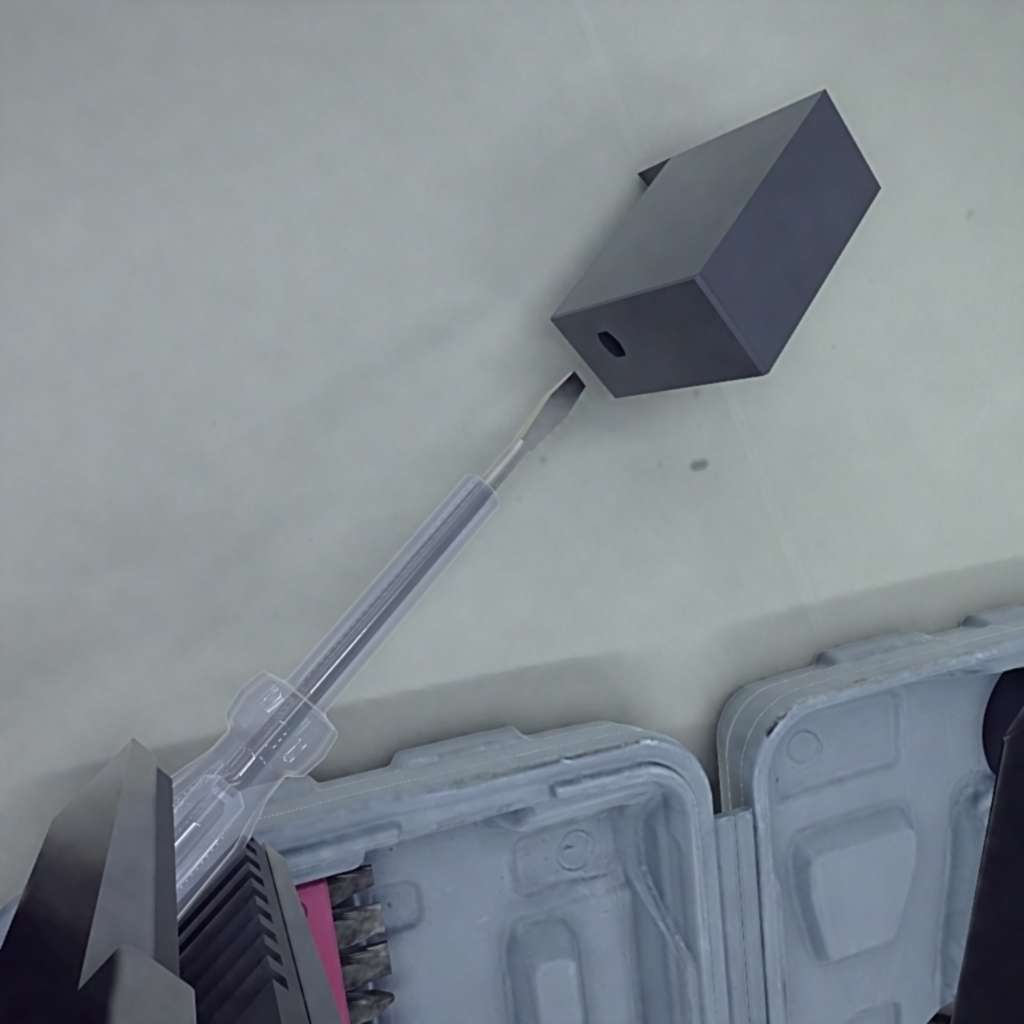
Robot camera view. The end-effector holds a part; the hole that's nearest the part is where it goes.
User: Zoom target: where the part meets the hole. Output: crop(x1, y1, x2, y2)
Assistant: crop(420, 300, 680, 560)
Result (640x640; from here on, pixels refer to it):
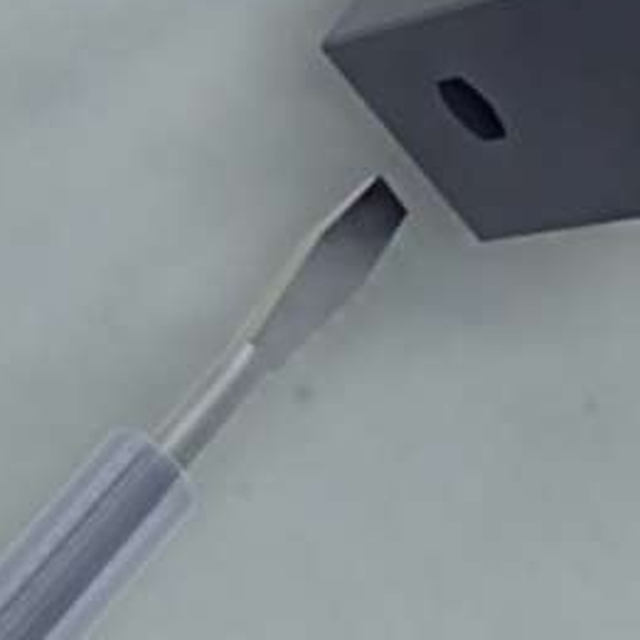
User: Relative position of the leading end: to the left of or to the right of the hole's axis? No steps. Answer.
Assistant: left
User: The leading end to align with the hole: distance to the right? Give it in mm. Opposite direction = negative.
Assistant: 1.0
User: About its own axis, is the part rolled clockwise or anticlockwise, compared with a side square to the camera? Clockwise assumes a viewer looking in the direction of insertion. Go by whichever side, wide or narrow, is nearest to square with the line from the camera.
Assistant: clockwise
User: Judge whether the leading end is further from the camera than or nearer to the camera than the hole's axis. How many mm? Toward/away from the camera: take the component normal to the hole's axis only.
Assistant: 2.3 mm further
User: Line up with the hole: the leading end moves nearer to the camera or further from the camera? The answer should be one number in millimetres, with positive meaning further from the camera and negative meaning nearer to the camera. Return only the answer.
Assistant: -2.3
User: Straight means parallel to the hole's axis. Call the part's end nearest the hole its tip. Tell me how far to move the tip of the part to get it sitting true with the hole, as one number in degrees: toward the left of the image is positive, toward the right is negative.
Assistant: 5°
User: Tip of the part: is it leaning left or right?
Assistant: Right.
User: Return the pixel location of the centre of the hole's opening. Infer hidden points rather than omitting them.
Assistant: [471, 109]
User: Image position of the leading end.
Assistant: [391, 193]
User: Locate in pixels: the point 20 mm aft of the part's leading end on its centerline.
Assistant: [188, 429]
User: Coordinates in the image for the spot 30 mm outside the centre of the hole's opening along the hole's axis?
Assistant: [203, 488]
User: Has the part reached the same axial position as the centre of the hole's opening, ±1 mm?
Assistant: no
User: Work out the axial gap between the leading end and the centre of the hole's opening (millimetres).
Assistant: 6.5
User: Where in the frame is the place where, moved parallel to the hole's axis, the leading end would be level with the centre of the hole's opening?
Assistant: [445, 117]
